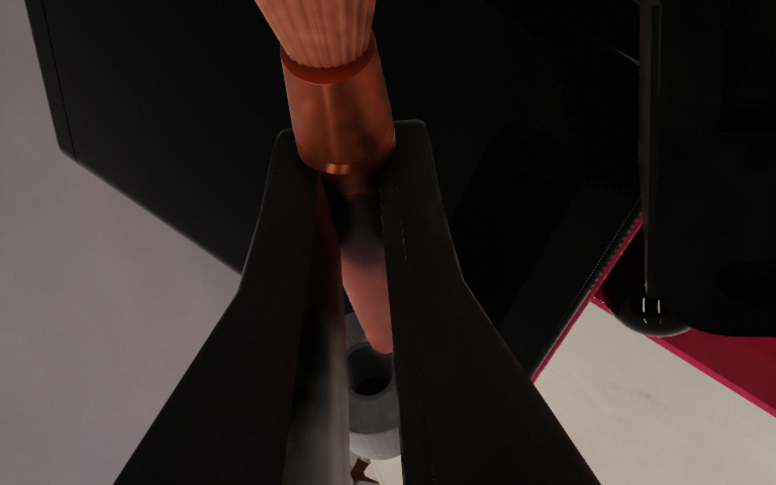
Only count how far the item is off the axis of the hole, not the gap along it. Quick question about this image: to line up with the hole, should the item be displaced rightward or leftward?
It should be displaced leftward.
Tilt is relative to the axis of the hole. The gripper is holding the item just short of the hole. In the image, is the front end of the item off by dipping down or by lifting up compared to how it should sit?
down
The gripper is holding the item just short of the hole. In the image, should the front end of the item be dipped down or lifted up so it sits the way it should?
up
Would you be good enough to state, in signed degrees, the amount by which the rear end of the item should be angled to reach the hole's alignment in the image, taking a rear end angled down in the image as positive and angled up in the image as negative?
+5°
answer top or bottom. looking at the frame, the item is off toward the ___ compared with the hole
top
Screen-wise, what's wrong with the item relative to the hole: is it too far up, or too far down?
It's too far up on the screen.
